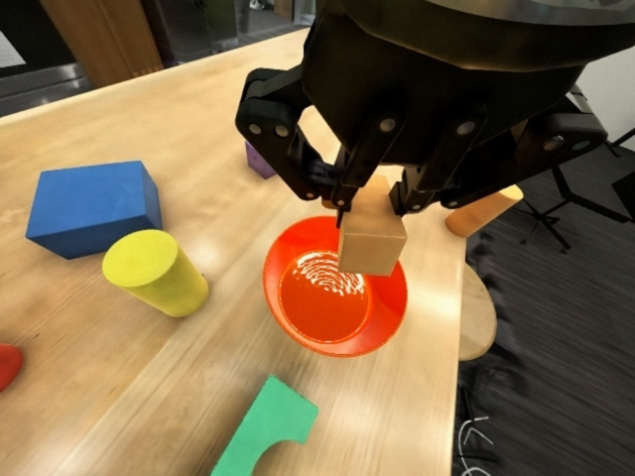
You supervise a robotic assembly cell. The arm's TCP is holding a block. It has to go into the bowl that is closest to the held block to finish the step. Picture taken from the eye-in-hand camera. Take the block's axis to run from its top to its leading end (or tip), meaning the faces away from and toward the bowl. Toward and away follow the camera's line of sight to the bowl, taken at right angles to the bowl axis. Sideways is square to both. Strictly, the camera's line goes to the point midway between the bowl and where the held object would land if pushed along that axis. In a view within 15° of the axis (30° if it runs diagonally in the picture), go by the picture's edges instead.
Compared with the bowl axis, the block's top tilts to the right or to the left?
Left
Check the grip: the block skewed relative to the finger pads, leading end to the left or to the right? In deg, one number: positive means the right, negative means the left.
-0.1
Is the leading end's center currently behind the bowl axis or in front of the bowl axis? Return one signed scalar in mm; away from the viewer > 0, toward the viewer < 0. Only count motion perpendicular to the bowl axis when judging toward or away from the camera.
32
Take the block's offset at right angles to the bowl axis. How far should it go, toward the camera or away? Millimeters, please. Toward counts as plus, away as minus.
+32 mm
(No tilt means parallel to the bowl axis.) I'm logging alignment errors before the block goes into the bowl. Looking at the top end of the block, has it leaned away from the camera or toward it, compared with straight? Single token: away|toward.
away
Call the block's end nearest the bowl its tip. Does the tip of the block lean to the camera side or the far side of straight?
It leans to the camera side, by 5.9°.
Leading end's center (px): (359, 238)
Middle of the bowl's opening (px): (338, 273)
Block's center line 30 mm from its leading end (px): (366, 209)
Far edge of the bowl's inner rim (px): (367, 228)
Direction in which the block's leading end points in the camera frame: [-0.03, 0.71, 0.70]
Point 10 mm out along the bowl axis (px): (342, 268)
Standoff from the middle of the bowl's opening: 14 mm
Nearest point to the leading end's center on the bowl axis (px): (343, 266)
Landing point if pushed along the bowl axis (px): (354, 246)
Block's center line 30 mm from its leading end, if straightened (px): (373, 216)
